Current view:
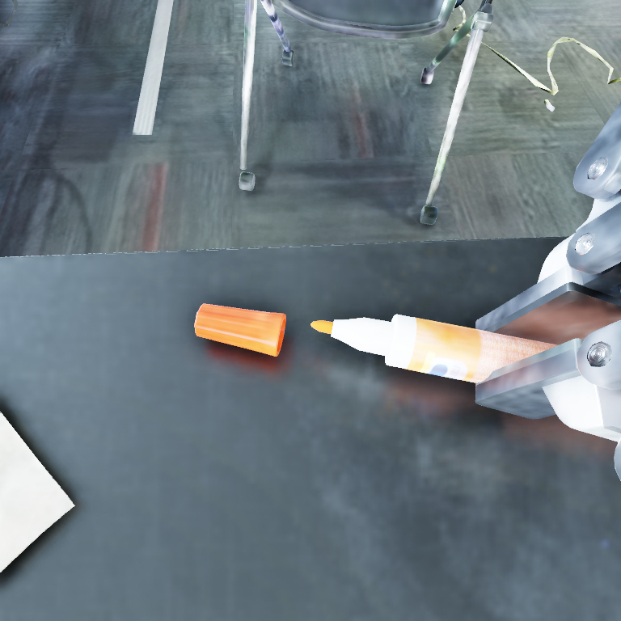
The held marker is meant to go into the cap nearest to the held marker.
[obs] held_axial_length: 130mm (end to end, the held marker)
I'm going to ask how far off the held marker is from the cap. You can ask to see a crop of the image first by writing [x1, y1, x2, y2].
[240, 210, 400, 370]
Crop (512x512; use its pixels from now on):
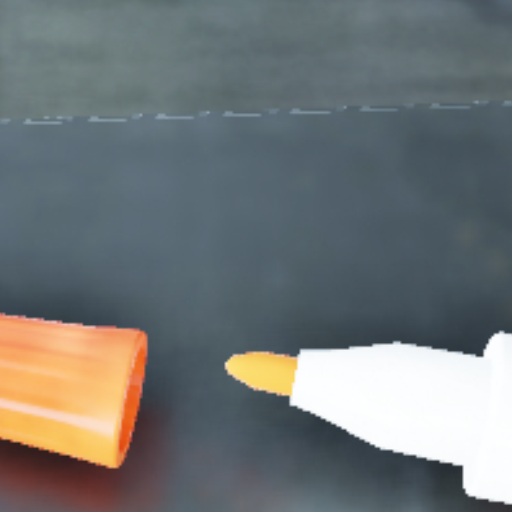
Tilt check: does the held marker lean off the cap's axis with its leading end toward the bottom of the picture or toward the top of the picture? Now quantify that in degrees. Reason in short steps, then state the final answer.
Leading end at (225, 363)
20 mm back along its center line: (428, 402)
If it were straight, that would be at (428, 402)
The difference has a component of 0.3 px toward the bottom of the picture
At about 10.36 px/mm, that's 0.3 / 10.36 = 0.0 mm
Its rear end leans asin(0.0 / 20) = 0° that way
Answer: 0 deg
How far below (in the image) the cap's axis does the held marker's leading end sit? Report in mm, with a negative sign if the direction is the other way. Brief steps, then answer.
Leading end at (225, 363), cap at (131, 399)
Gap along the axis ≈ 9.0 mm
Pushed straight in, it lands at (134, 346)
Its miss has a component of 53.3 px toward the top of the picture
Scale that way ≈ 9.98 px/mm
Offset = 53.3 / 9.98 = 5.3 mm
Answer: -5.3
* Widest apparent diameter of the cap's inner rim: 110 px
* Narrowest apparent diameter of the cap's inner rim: 13 px
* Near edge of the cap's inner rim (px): (125, 399)
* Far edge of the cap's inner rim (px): (138, 400)
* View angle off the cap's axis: 83 deg
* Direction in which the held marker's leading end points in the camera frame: [-0.98, -0.19, 0.07]
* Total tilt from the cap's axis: 1 deg
